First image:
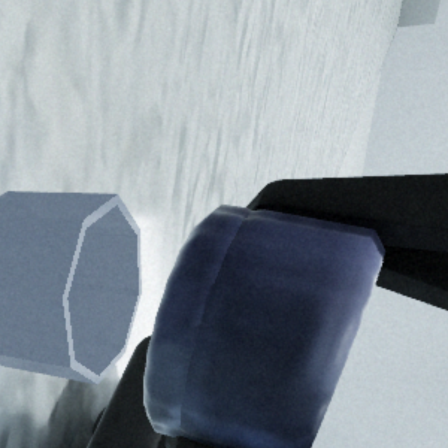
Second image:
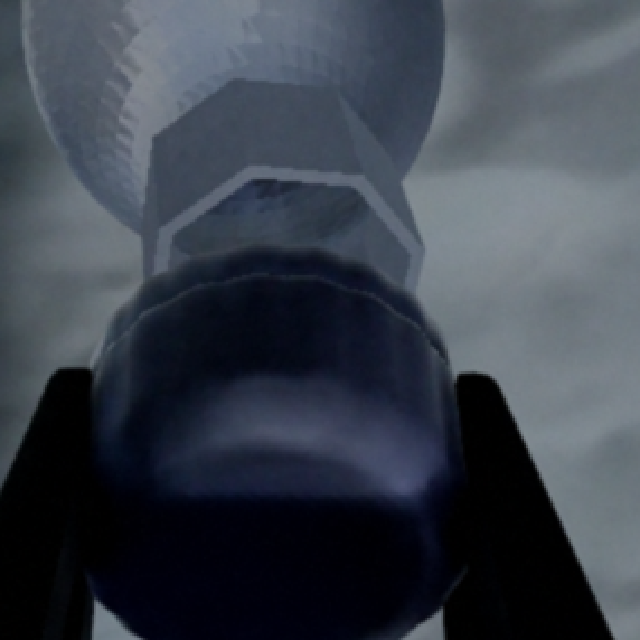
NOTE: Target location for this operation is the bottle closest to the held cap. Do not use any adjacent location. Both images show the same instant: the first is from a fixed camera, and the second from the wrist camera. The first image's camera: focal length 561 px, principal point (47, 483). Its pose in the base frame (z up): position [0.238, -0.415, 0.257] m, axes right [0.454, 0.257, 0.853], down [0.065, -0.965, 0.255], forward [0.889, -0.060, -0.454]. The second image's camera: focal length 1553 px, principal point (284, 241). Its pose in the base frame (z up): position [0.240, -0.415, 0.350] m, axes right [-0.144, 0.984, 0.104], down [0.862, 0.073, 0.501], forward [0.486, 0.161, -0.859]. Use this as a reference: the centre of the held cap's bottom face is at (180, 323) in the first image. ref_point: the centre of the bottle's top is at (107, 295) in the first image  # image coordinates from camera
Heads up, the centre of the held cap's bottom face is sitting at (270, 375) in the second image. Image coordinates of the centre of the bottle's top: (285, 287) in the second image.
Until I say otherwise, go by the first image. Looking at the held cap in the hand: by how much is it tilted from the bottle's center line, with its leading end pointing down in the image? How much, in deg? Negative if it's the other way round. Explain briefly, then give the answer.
Leading end at (180, 323)
20 mm back along its center line: (313, 354)
If it were straight, that would be at (316, 341)
The difference has a component of 14.0 px down in the image
At about 7.36 px/mm, that's 14.0 / 7.36 = 1.9 mm
Its back end leans asin(1.9 / 20) = 5° that way, so its leading end points up in the image
Final answer: -5

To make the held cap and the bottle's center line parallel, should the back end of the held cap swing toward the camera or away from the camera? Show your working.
Leading end at (180, 323)
20 mm back along its center line: (313, 354)
If it were straight, that would be at (316, 341)
The difference has a component of 1.2 px away from the camera
At about 0.78 px/mm, that's 1.2 / 0.78 = 1.5 mm
Its back end leans asin(1.5 / 20) = 4° that way, so its leading end points toward the camera
Final answer: Toward

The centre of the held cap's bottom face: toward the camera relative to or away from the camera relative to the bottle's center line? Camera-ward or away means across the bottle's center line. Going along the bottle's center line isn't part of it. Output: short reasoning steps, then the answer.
The first image: leading end at (180, 323), bottle at (107, 295)
The second image: leading end at (270, 375), bottle at (285, 287)
Let g be the gap along the axis, d the offset away from the first image's camera, and s the offset downward in the first image
s ≈ 3.0 mm
In the first image it looks 12.0 mm out along the axis: 0.91 g + 0.42 d - 0.01 s = 12.0
In the second image it looks 7.9 mm out along the axis: 0.54 g + 0.84 d - 0.02 s = 7.9
Solving: g = 12.6 mm, d = 1.4 mm
Final answer: Away
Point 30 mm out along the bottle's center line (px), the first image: (301, 317)
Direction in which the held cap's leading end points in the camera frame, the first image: [-0.88, -0.33, 0.35]
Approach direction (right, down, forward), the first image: [-0.85, -0.26, 0.45]
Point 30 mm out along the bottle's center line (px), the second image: (322, 471)
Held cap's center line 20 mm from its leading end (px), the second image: (274, 527)
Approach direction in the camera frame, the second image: [-0.10, -0.50, 0.86]
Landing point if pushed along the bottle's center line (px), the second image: (259, 305)
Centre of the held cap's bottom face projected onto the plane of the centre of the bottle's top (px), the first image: (108, 314)

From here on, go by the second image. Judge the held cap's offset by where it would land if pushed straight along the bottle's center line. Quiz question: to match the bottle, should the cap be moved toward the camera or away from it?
Toward it

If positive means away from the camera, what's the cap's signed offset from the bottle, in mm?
+1.5 mm
